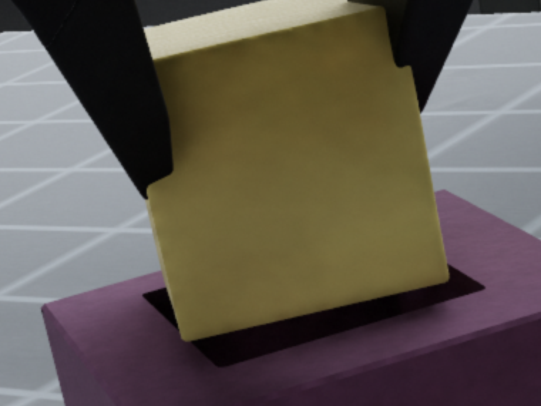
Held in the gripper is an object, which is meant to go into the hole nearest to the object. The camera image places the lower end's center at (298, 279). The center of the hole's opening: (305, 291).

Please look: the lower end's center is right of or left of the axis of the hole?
left
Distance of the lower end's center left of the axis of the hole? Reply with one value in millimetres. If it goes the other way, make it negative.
0.6
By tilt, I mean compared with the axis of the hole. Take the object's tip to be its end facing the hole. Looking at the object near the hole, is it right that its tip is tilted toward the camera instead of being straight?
Yes
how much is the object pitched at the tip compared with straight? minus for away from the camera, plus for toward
+3°
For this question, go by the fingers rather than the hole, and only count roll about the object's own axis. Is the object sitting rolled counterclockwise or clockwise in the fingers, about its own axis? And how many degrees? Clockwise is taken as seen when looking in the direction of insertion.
clockwise, 9 degrees
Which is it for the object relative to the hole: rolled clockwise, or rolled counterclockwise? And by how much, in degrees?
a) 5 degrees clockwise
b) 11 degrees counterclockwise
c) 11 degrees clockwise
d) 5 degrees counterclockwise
c
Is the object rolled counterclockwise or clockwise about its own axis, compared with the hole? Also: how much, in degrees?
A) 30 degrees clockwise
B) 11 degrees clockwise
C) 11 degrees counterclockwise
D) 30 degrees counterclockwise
B
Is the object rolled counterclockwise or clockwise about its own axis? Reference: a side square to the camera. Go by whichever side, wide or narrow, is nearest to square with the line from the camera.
counterclockwise
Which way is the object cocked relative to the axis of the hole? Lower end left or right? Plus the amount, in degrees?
0 degrees
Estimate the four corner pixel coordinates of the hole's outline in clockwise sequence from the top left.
(141, 294), (383, 224), (488, 288), (214, 369)
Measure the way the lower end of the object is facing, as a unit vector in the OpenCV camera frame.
[0.21, 0.93, 0.29]
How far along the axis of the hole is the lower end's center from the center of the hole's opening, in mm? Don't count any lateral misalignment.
2.0 mm
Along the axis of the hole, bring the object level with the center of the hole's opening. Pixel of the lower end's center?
(300, 293)
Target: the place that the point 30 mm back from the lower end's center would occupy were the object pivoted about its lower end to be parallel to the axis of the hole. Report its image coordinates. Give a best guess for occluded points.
(253, 57)
